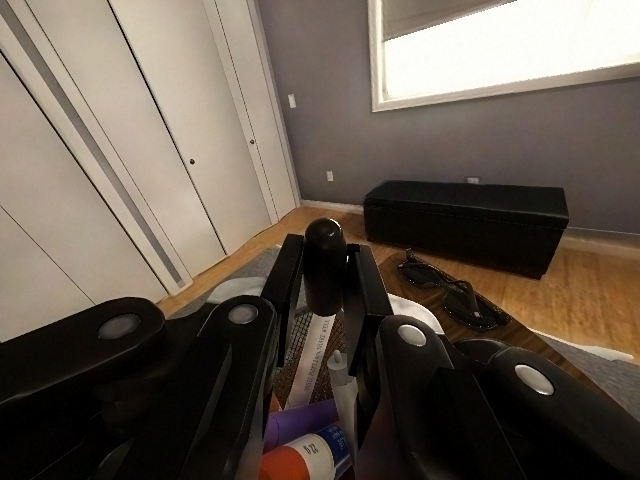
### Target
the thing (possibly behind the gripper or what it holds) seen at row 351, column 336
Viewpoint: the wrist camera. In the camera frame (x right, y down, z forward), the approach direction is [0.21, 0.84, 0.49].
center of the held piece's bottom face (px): (325, 298)
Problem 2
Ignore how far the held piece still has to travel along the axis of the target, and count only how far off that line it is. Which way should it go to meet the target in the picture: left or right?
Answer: Left
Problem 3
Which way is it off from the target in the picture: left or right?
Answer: Right
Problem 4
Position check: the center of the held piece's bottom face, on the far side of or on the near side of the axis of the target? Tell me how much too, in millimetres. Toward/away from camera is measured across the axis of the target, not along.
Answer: 3 mm to the near side
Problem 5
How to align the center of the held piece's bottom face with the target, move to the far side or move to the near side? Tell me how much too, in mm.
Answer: 3 mm to the far side
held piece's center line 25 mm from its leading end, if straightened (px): (313, 256)
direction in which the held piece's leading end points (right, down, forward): [0.02, 0.61, 0.79]
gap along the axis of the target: 45 mm
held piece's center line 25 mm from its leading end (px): (324, 272)
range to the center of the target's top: 15.2 cm
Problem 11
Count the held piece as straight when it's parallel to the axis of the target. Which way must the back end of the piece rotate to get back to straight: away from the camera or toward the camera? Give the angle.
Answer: Away from the camera, 24°
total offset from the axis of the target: 3 mm
